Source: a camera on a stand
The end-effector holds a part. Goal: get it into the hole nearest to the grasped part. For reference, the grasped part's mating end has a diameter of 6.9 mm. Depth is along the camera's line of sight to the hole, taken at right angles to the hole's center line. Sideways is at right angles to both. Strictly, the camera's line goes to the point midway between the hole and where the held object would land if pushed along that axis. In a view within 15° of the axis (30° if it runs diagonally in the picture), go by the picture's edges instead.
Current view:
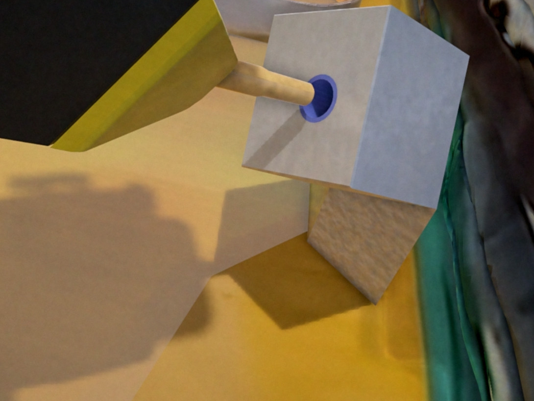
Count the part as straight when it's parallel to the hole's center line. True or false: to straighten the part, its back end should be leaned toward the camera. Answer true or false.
true
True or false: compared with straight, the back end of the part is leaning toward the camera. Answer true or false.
false
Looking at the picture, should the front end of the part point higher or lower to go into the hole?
lower
